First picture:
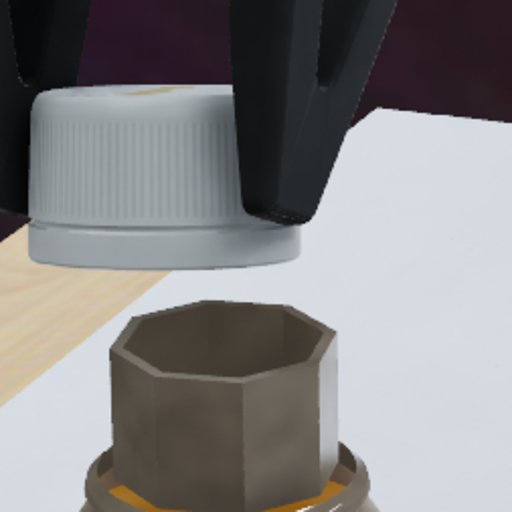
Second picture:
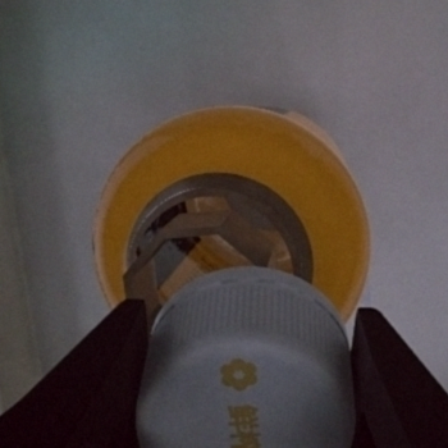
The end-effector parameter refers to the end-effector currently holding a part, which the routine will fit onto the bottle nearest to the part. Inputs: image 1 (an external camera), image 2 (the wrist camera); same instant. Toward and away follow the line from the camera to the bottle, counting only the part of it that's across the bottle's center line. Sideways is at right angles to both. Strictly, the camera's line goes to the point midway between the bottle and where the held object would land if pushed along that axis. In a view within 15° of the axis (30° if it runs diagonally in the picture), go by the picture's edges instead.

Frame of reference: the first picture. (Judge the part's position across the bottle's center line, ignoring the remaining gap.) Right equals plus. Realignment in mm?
6.5 mm
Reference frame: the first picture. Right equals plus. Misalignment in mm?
-6.5 mm
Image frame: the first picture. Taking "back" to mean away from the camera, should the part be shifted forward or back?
forward
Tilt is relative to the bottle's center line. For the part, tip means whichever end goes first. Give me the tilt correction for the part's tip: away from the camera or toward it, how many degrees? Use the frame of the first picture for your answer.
Away from the camera, 15°
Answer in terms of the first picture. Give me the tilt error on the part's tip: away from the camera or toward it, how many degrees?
Toward the camera, 15°
